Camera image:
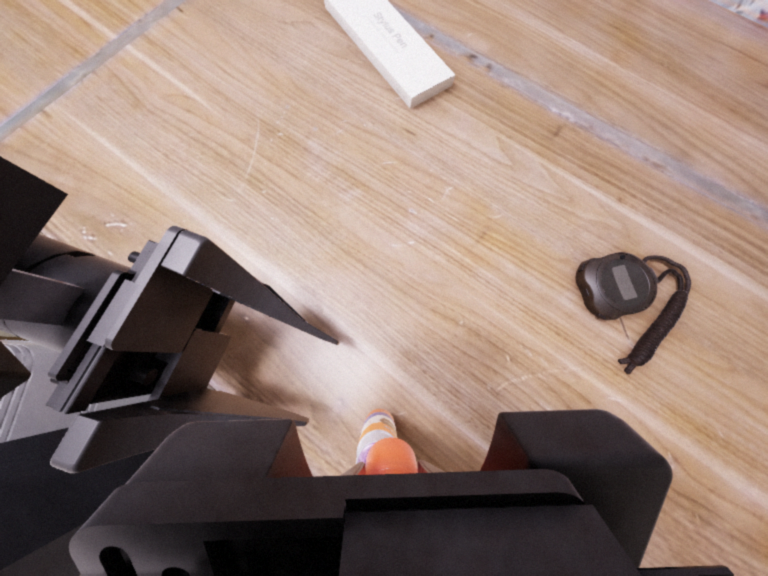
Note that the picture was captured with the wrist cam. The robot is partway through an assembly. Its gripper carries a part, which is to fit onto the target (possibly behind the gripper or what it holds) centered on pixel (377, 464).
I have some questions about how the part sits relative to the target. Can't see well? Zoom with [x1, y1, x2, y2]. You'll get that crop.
[310, 400, 450, 540]
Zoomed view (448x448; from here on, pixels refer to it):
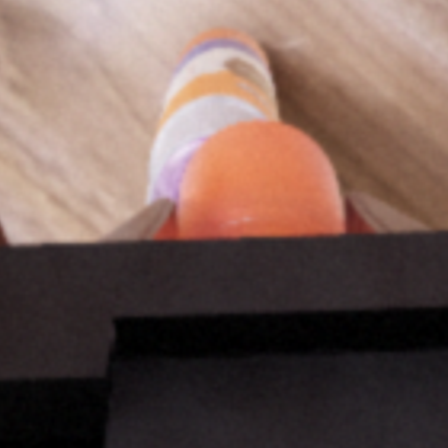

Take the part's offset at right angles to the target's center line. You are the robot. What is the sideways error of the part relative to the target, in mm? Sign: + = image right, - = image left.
+7.3 mm

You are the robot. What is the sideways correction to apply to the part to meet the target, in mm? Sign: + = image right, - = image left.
-7.3 mm

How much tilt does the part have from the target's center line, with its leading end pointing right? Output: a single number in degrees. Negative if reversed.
0

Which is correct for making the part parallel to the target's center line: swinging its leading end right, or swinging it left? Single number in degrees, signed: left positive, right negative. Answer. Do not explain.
0

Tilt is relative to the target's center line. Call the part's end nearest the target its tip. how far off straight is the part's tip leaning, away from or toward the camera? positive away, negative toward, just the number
-13°

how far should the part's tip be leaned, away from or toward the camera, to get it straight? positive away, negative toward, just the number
+13°

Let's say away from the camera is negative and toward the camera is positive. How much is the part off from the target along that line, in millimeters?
+2.6 mm

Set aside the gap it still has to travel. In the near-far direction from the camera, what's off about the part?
It's too near the camera.

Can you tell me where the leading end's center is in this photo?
(258, 199)

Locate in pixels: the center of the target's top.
(216, 207)

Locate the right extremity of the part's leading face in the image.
(339, 198)

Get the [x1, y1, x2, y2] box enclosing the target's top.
[145, 129, 287, 288]

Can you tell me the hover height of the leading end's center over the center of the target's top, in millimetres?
4.7 mm

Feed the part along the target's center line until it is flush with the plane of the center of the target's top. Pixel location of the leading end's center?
(258, 189)

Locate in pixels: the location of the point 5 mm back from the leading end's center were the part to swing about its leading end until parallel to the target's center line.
(259, 210)
